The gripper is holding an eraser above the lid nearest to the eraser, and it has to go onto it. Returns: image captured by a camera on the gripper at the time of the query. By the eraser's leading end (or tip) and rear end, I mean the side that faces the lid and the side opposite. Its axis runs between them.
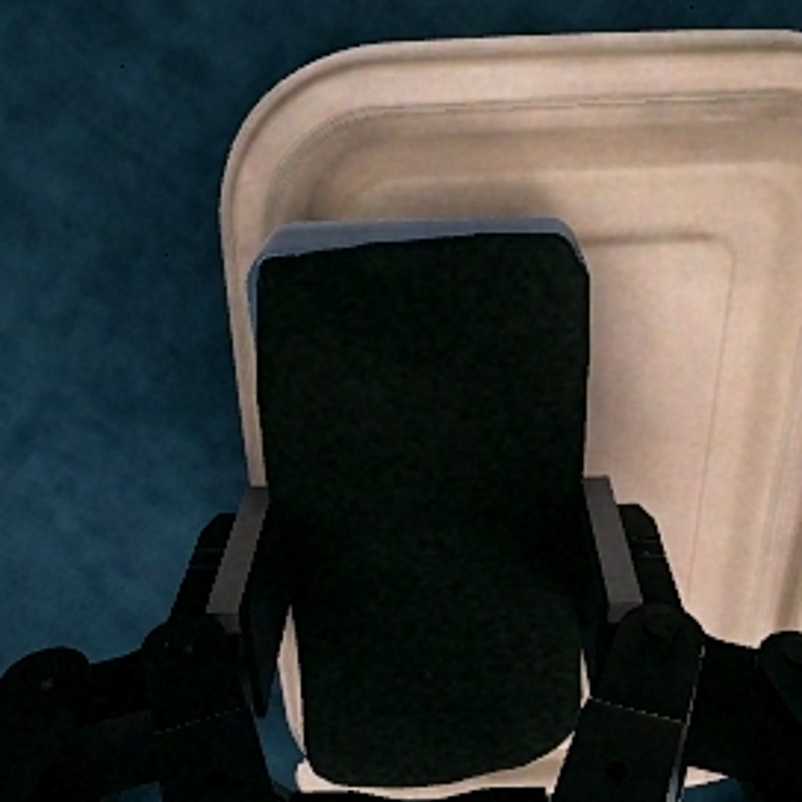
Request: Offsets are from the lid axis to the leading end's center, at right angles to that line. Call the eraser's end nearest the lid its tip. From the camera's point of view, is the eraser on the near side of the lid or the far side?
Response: The near side.
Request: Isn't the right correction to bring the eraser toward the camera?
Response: No
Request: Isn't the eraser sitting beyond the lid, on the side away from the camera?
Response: No
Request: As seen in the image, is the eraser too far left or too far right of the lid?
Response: Too far left
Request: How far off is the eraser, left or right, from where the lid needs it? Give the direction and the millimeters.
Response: 26 mm left
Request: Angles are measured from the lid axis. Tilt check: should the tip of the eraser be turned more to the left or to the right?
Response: left
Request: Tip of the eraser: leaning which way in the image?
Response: Right
